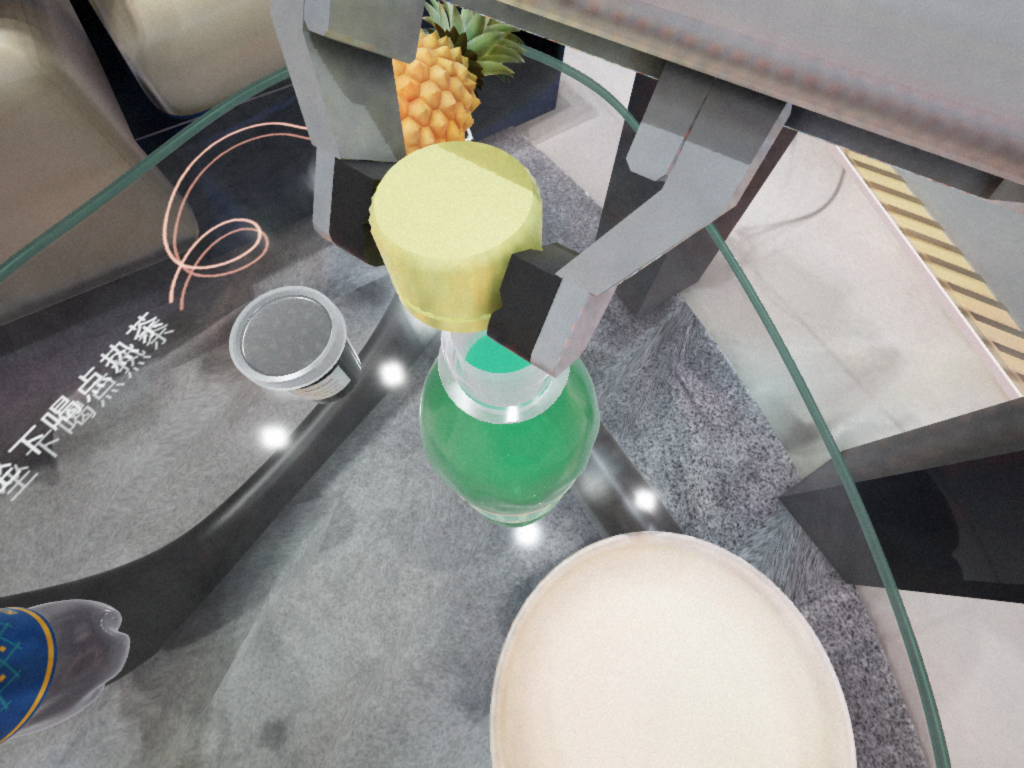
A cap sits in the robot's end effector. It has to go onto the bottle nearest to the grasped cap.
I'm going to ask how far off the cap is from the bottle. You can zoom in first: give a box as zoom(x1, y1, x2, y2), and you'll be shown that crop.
zoom(320, 180, 610, 470)
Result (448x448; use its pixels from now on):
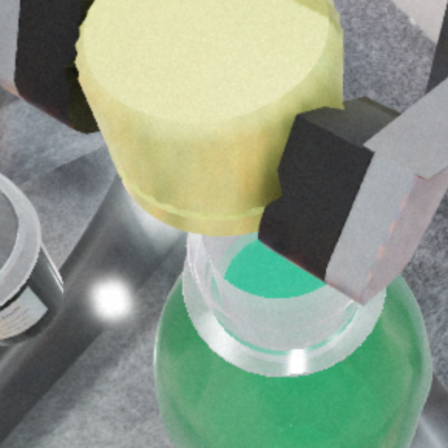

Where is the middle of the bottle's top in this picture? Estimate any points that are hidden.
[280, 225]

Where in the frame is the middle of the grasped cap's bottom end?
[228, 137]

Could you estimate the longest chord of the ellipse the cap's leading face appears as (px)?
228 px

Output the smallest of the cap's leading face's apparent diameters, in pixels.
182 px

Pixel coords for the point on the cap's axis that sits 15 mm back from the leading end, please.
[211, 53]

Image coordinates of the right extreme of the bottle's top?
[372, 212]

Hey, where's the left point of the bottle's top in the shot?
[186, 238]

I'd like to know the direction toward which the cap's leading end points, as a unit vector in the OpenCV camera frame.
[0.04, 0.41, 0.91]

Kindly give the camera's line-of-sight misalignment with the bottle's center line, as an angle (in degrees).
28°

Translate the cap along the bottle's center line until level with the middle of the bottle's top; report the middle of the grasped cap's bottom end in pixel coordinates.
[232, 158]

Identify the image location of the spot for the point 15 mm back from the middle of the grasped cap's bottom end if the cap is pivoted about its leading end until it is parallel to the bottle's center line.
[214, 59]

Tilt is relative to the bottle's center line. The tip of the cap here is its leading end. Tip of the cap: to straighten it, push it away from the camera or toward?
Away

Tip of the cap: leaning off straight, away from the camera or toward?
Toward

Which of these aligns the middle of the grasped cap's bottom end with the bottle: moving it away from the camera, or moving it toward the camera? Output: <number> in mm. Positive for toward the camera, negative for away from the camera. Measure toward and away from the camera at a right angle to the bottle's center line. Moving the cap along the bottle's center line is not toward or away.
12
